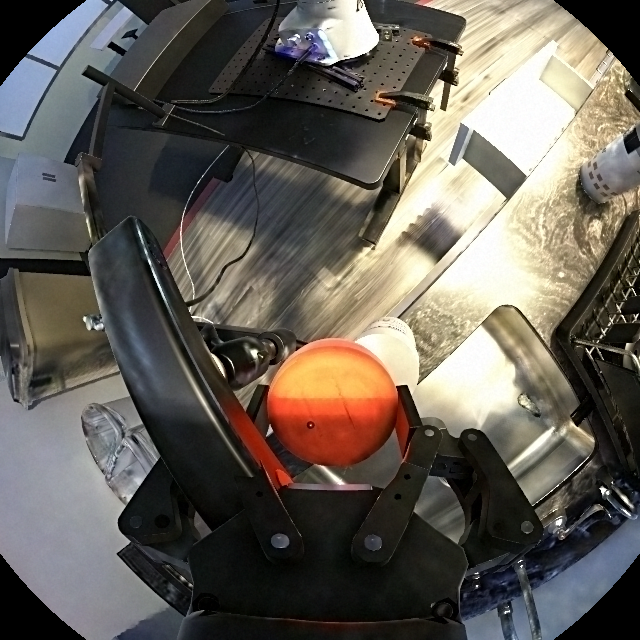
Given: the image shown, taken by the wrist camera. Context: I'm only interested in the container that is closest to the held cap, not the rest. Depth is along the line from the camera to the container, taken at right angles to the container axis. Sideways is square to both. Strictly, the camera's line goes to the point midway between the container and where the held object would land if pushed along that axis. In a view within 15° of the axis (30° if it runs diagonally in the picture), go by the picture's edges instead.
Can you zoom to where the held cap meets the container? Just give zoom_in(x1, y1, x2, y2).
zoom_in(250, 250, 490, 490)
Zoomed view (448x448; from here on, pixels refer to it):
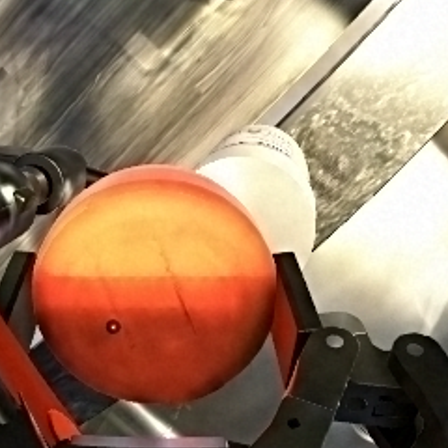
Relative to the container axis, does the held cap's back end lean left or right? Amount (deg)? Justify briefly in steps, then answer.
Leading end at (156, 268)
30 mm back along its center line: (154, 305)
If it were straight, that would be at (131, 303)
The difference has a component of 21.2 px right
At about 3.49 px/mm, that's 21.2 / 3.49 = 6.1 mm
Its back end leans asin(6.1 / 30) = 12° that way, so its leading end points left
Answer: Right, 12 degrees
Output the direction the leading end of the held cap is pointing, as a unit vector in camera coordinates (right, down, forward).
[0.07, -0.10, 0.99]
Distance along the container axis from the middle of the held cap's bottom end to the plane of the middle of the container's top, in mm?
Hard to tell at this size: about 51 to 75 mm. A closer look would help.
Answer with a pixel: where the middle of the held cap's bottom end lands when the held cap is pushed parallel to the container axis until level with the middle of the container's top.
(185, 224)
